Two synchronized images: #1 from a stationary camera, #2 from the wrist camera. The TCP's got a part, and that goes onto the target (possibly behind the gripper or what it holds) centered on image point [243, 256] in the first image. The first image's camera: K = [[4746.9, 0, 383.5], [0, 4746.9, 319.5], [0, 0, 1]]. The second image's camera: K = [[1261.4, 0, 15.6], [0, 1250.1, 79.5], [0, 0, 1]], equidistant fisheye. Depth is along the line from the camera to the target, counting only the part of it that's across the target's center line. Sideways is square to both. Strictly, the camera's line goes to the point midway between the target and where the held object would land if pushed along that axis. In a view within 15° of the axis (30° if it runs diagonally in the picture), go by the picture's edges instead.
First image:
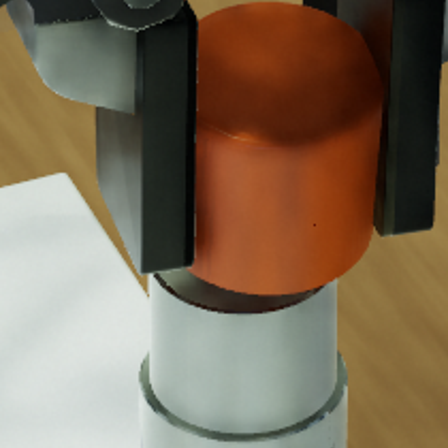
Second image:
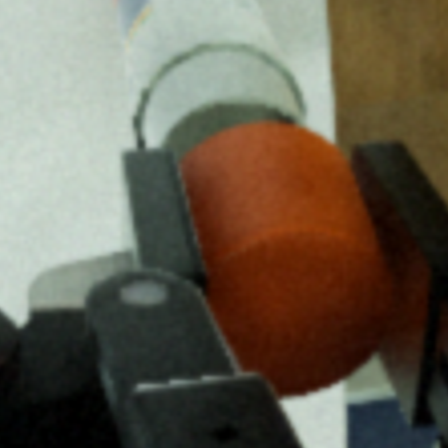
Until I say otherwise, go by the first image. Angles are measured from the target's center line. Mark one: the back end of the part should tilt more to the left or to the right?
left
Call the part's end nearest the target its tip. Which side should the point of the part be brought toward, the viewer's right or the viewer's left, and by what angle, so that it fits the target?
The viewer's right, 3°
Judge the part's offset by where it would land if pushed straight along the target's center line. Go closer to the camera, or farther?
Farther.
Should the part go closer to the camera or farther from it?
Farther
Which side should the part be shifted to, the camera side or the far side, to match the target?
The far side, 1.1 mm.
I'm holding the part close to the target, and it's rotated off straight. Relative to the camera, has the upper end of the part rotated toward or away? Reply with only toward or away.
toward
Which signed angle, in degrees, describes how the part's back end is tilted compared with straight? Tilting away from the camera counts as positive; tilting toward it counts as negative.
-7°
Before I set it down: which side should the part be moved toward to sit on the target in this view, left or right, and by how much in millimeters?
Left, 2.7 millimeters
